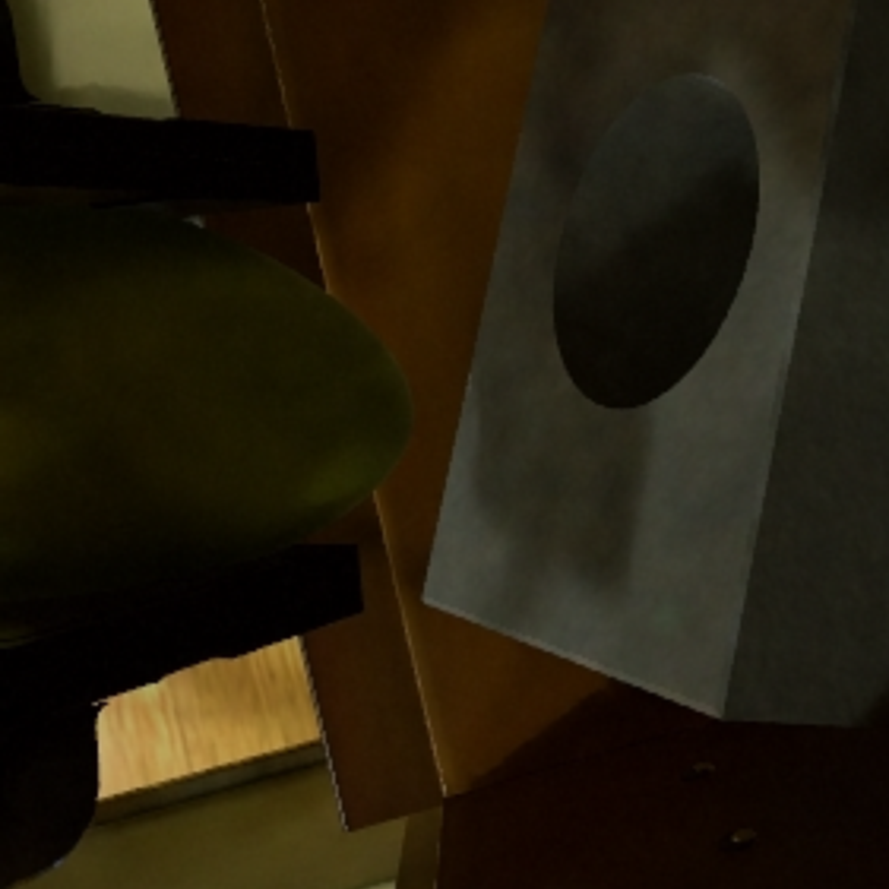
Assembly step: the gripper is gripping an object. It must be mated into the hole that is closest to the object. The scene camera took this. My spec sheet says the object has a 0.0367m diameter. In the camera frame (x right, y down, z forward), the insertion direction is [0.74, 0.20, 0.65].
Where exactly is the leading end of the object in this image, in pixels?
(406, 418)
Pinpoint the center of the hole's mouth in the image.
(647, 239)
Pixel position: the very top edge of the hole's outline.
(690, 73)
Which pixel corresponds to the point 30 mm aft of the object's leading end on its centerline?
(98, 402)
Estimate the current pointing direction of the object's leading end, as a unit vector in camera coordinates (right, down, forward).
[0.76, 0.07, 0.65]
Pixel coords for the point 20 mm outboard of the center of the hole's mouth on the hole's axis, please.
(488, 188)
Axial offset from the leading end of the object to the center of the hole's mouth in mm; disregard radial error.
19.1 mm
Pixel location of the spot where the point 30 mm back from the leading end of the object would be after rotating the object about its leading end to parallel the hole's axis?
(106, 359)
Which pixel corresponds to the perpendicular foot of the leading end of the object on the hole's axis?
(496, 190)
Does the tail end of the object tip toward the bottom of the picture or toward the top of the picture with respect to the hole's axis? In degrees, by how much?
Down, 8 degrees
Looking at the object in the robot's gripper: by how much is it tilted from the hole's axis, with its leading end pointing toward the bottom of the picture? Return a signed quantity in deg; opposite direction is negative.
-8
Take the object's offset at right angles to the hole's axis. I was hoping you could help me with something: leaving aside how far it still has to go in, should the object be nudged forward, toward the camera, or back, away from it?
forward
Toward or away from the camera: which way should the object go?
Toward the camera
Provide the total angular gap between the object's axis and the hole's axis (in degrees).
8 degrees
